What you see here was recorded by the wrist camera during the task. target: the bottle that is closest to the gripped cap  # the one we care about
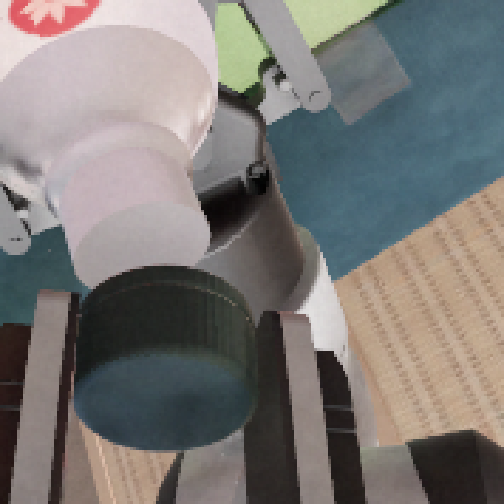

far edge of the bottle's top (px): [155, 289]
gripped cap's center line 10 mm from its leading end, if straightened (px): [180, 374]

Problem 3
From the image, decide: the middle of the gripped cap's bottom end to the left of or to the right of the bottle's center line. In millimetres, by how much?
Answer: 0.5 mm left
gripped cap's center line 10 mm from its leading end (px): [165, 371]
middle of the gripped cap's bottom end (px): [164, 326]
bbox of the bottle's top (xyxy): [73, 203, 210, 295]

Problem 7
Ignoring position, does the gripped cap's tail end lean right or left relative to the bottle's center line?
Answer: left

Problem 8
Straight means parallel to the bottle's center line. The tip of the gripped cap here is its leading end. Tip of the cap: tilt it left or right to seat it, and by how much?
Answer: Left by 13°
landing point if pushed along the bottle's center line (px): [140, 253]
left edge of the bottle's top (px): [75, 274]
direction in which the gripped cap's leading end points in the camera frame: [-0.04, -0.82, 0.57]
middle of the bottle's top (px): [142, 252]

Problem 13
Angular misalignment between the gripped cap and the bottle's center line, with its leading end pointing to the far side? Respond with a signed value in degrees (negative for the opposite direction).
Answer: +11

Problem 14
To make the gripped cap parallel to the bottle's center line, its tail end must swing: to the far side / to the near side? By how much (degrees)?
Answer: 11° to the far side
